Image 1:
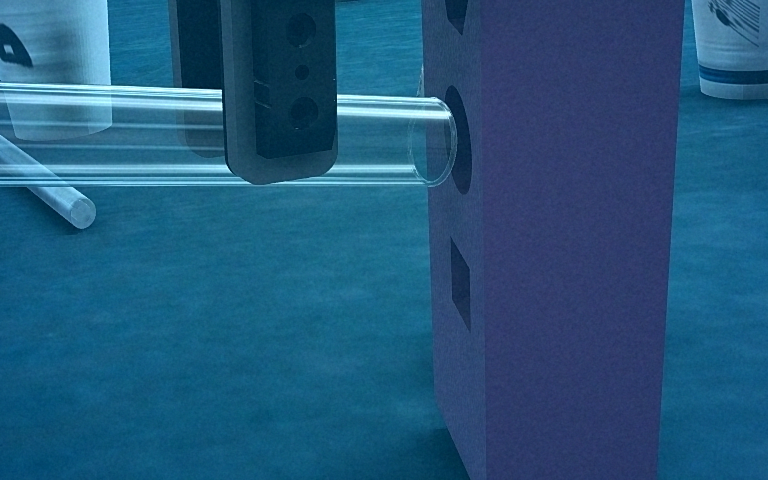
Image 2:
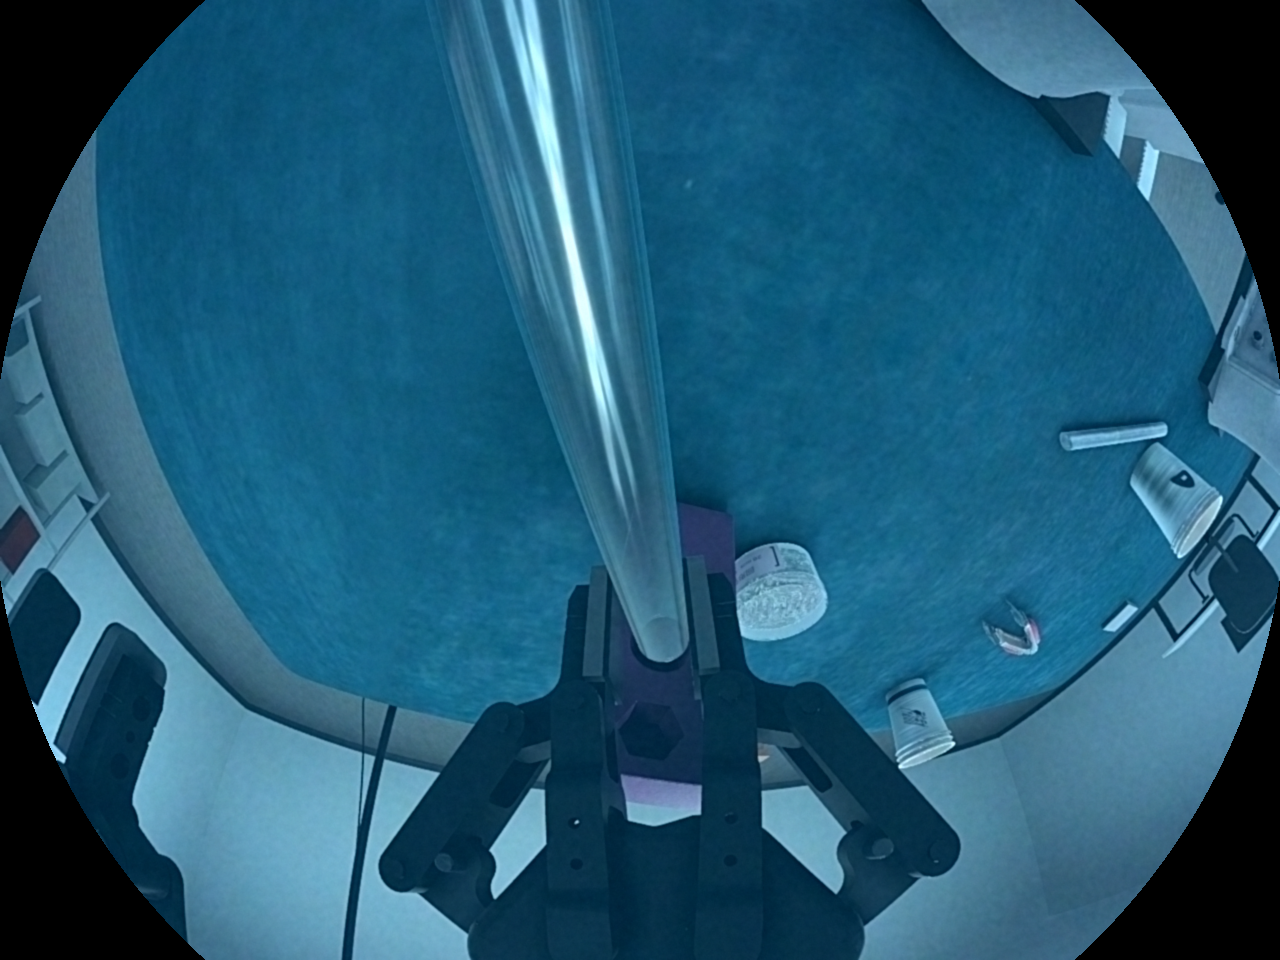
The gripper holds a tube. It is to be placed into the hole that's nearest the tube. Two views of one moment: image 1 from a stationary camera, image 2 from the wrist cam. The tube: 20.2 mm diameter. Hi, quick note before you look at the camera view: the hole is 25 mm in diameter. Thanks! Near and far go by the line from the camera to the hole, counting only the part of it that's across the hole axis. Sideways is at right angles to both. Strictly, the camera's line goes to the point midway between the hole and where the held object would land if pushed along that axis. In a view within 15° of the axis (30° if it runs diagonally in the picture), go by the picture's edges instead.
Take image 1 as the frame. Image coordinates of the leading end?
(433, 142)
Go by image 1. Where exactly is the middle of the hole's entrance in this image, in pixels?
(457, 140)
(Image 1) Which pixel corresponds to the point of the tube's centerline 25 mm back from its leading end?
(336, 140)
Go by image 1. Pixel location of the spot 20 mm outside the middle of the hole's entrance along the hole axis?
(371, 151)
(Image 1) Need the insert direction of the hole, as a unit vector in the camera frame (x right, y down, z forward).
[0.98, -0.13, 0.16]
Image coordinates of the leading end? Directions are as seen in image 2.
(663, 638)
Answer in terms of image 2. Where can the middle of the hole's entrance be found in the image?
(660, 644)
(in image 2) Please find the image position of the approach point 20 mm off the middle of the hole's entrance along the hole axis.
(673, 617)
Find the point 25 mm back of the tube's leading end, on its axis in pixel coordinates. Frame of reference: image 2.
(657, 614)
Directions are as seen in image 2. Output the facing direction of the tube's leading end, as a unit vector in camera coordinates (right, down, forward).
[0.12, 0.63, 0.76]
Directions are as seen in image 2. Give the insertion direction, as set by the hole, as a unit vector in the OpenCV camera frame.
[-0.19, 0.77, 0.60]
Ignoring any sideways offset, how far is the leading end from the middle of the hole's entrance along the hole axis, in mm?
6 mm
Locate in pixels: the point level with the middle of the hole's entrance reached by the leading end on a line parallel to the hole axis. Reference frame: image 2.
(659, 645)
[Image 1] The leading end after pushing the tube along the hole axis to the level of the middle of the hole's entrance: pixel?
(457, 139)
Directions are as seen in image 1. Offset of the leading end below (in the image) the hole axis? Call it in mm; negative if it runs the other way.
0
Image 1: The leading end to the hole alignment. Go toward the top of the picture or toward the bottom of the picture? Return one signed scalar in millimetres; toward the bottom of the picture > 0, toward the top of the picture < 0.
0
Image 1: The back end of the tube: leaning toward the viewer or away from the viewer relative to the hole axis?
Toward
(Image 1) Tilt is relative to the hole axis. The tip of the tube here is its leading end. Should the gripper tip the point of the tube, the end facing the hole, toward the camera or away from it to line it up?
Toward the camera
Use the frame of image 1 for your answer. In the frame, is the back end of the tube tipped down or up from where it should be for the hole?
up
